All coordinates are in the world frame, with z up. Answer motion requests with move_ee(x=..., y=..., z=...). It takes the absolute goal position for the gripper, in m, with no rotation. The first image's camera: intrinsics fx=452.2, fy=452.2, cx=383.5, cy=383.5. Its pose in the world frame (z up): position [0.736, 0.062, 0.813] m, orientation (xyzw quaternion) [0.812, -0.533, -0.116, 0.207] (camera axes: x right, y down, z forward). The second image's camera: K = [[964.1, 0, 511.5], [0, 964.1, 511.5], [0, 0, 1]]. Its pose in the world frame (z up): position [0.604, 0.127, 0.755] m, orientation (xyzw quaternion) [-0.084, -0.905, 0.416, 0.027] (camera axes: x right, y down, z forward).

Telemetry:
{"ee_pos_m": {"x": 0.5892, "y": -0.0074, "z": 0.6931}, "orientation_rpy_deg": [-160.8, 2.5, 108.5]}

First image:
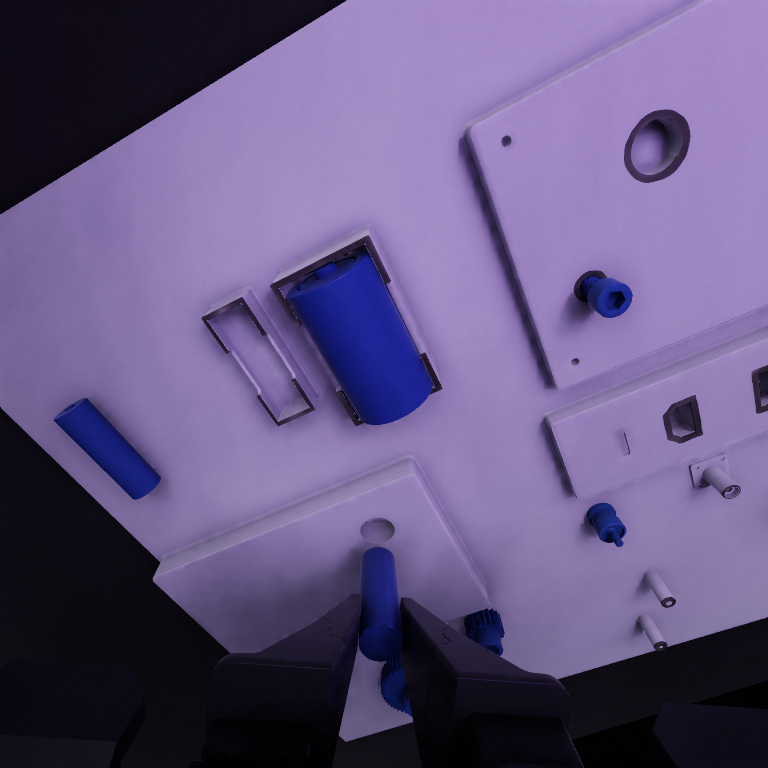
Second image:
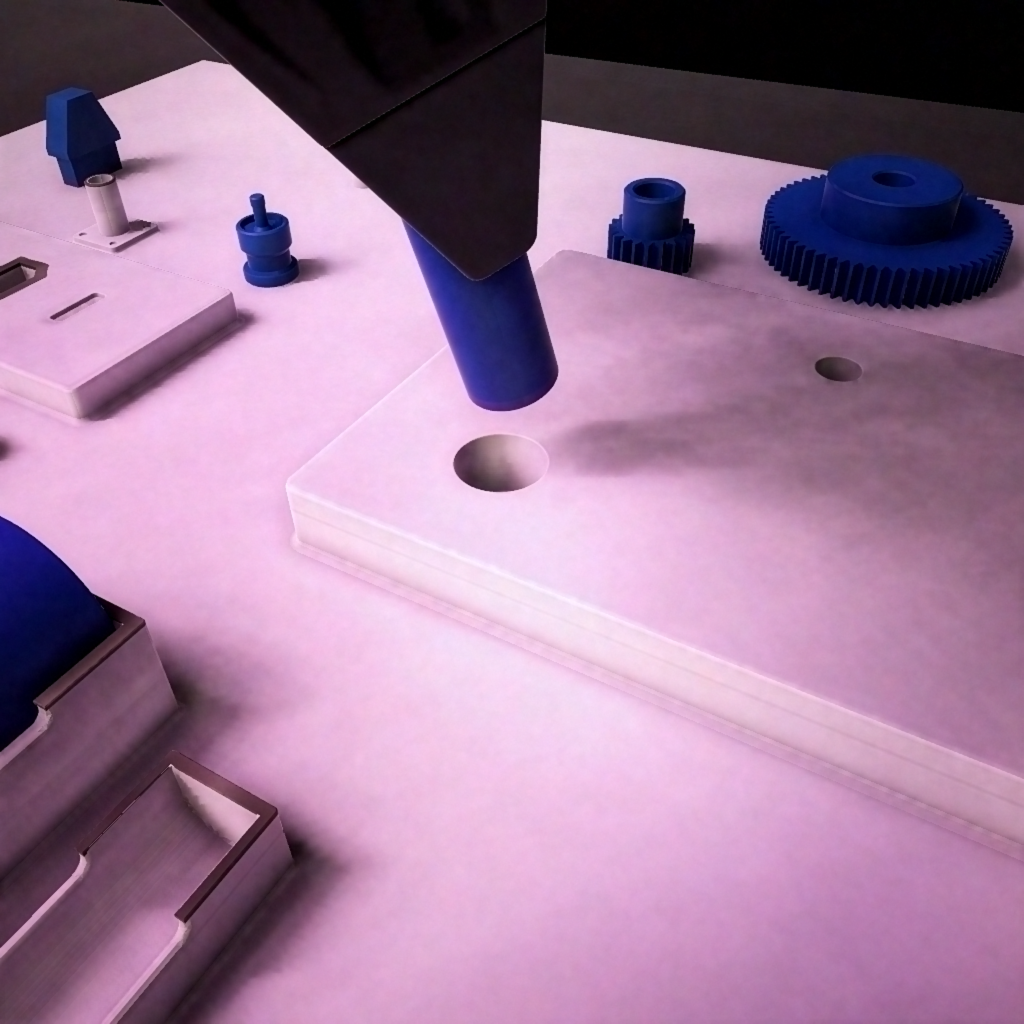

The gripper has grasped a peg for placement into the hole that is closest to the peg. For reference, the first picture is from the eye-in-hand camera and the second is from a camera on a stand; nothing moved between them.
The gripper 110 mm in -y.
move_ee(x=0.5892, y=-0.1174, z=0.6931)
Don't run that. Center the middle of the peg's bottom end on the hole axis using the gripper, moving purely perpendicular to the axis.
move_ee(x=0.5919, y=-0.0064, z=0.6931)
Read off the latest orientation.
[-160.8, 2.5, 108.5]
